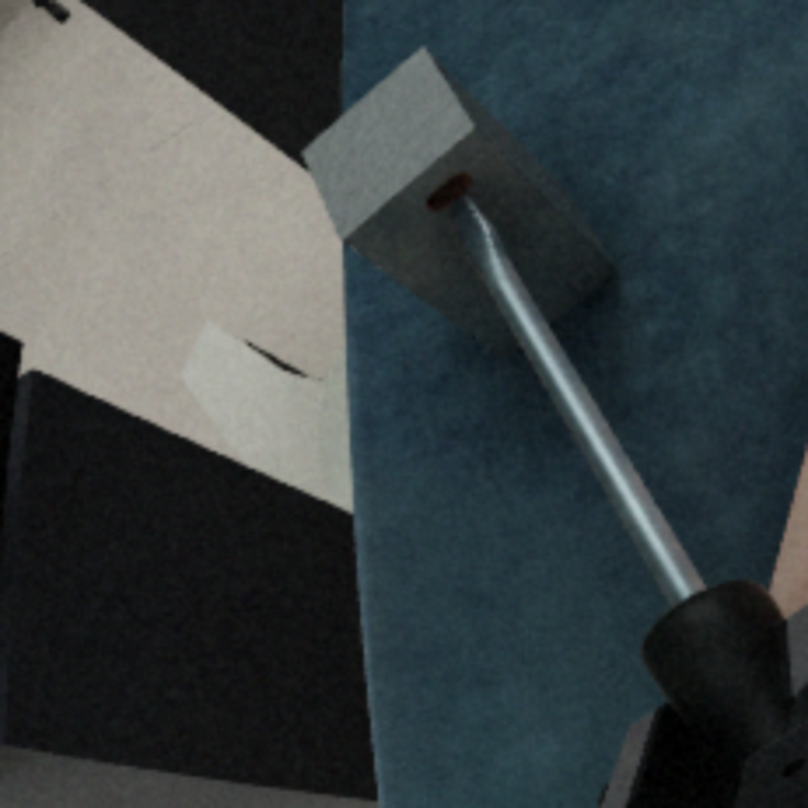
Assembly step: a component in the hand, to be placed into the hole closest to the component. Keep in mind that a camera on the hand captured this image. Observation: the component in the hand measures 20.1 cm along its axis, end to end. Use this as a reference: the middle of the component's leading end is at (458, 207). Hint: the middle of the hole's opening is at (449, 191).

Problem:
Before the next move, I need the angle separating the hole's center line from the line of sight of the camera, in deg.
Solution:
43 degrees

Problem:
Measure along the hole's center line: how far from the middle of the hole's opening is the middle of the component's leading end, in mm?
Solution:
2.8 mm

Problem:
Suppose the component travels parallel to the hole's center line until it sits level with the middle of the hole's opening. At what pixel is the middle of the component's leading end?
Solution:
(454, 199)

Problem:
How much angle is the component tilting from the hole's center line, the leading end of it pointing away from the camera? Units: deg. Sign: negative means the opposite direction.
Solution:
+1

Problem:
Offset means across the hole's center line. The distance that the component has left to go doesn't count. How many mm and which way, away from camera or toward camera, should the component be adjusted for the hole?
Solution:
2.5 mm toward the camera.

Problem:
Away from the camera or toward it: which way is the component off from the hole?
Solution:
away
